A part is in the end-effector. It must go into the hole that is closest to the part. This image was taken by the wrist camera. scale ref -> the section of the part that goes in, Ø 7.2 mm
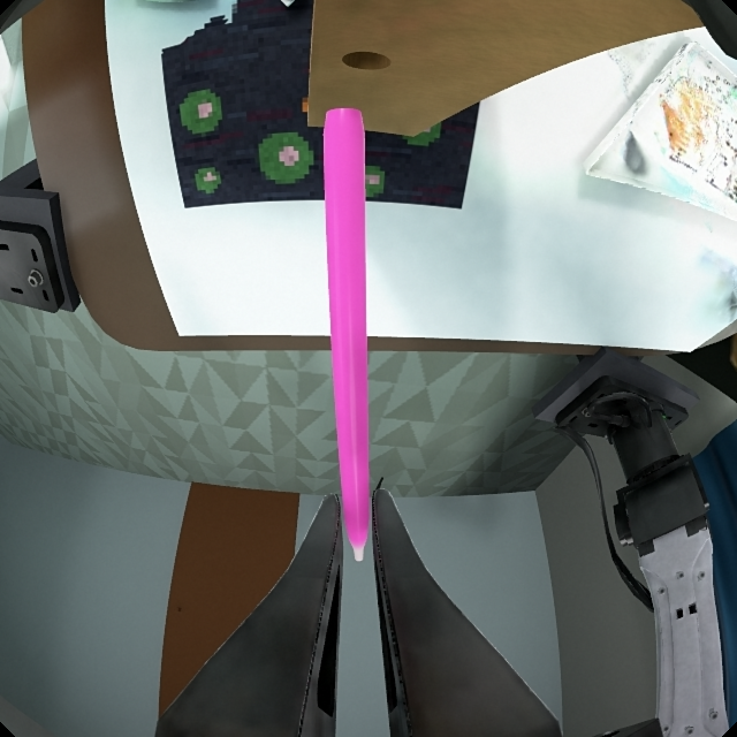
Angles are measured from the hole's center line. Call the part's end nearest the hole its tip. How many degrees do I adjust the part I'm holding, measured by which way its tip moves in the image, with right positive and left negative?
5°
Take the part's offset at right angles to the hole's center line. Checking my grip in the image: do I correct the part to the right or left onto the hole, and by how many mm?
Right, 3.1 mm
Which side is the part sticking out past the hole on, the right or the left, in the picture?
left
